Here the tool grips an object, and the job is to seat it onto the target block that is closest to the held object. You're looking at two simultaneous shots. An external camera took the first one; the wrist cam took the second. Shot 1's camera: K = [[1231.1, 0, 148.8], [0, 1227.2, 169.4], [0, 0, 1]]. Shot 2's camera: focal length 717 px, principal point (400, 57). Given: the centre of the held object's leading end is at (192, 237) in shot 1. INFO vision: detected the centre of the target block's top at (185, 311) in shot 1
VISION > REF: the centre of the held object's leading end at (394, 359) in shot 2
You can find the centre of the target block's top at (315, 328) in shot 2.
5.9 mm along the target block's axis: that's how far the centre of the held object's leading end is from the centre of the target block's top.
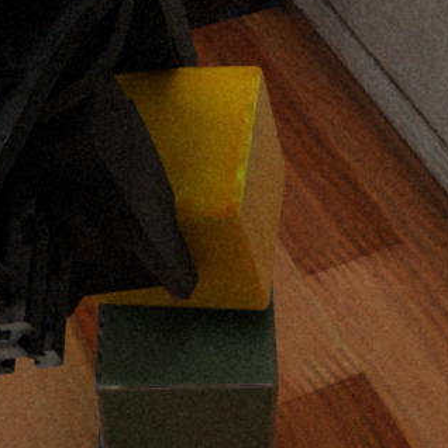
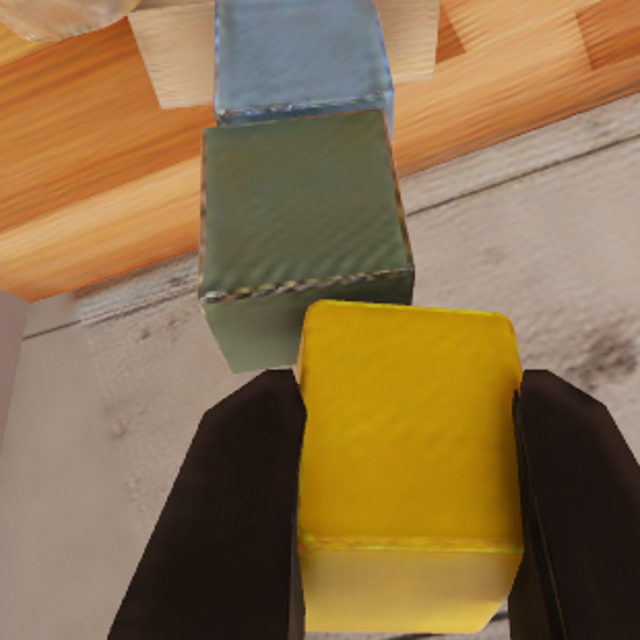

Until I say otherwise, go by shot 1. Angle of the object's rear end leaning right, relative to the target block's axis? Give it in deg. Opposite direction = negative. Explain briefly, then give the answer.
Leading end at (192, 237)
20 mm back along its center line: (167, 169)
If it were straight, that would be at (190, 155)
The difference has a component of 23.3 px left
At about 6.4 px/mm, that's 23.3 / 6.4 = 3.6 mm
Its rear end leans asin(3.6 / 20) = 10° that way, so its leading end points right
So: -10
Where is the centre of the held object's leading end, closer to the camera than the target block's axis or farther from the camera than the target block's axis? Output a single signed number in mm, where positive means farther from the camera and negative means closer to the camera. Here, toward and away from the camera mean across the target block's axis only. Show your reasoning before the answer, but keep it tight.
Shot 1: leading end at (192, 237), target block at (185, 311)
Shot 2: leading end at (394, 359), target block at (315, 328)
Let g be the gap along the axis, d the offset away from shot 1's camera, and s the offset to the right in shot 1
s ≈ 1.5 mm
In shot 1 it looks 12.4 mm out along the axis: 0.6 g + 0.8 d = 12.4
In shot 2 it looks 5.8 mm out along the axis: 0.93 g - 0.02 d + 0.37 s = 5.8
Solving: g = 5.9 mm, d = 11.1 mm
So: 11.1
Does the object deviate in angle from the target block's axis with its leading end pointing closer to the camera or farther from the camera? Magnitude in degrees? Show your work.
Leading end at (192, 237)
20 mm back along its center line: (167, 169)
If it were straight, that would be at (190, 155)
The difference has a component of 11.2 px closer to the camera
At about 4.62 px/mm, that's 11.2 / 4.62 = 2.4 mm
Its rear end leans asin(2.4 / 20) = 7° that way, so its leading end points farther from the camera
So: 7° farther
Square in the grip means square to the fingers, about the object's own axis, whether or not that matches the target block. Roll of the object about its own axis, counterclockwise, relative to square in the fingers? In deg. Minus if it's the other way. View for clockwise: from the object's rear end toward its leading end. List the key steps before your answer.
Across its leading end, its midline runs from (110, 235) to (278, 239)
Square in the fingers, that would run from (108, 246) to (279, 228)
So it's rolled about 8° clockwise
So: -8
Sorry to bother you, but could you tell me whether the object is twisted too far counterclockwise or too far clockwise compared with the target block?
Clockwise
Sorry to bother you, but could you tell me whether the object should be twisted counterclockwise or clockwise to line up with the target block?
Counterclockwise
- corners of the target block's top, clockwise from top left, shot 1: (101, 243), (271, 241), (280, 387), (92, 389)
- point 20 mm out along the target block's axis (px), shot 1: (183, 234)
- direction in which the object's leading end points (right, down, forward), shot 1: [0.22, 0.57, 0.79]
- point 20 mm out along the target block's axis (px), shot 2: (327, 476)
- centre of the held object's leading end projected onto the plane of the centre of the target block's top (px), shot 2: (388, 320)
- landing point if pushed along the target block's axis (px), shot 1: (193, 259)
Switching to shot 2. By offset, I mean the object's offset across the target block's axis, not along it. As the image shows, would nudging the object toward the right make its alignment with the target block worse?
Yes
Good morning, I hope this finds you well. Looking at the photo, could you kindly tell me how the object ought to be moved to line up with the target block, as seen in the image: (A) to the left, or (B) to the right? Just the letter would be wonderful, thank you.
A
